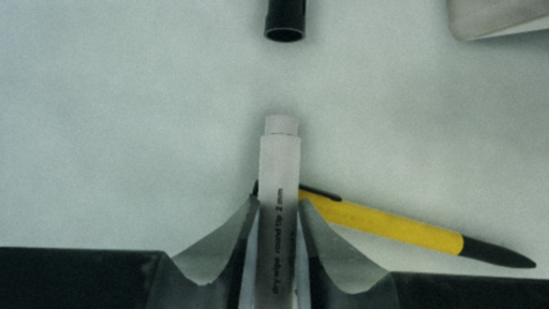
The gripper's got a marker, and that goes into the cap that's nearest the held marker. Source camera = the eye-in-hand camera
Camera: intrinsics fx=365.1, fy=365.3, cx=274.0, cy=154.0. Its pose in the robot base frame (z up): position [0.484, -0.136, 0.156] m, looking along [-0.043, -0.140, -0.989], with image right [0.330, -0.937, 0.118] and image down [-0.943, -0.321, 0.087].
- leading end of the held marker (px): (283, 105)
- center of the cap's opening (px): (284, 35)
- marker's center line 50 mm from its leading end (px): (277, 233)
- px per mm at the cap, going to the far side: 0.9
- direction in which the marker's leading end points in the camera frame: [0.05, -0.99, 0.13]
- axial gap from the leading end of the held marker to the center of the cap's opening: 26.7 mm
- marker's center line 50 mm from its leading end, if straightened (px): (278, 231)
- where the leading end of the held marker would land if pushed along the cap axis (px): (285, 39)
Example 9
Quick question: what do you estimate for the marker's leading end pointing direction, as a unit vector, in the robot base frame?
[0.94, 0.25, -0.21]
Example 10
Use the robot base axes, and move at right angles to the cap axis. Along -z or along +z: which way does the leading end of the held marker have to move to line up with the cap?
+z
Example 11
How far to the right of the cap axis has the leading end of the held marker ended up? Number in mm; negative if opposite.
0.5
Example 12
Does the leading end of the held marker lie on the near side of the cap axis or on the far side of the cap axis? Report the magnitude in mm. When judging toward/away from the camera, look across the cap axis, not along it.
far side, 4.6 mm
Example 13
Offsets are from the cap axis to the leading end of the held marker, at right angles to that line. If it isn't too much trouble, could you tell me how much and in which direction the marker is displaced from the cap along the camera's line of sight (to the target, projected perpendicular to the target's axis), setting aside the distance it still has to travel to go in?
4.6 mm away from the camera
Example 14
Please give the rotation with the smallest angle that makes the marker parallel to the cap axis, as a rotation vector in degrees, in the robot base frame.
[2, -6, 1]
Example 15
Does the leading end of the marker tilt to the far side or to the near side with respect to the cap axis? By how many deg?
far side, 6.3 deg
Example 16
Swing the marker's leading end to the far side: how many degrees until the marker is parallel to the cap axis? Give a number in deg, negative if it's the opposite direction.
-6.3
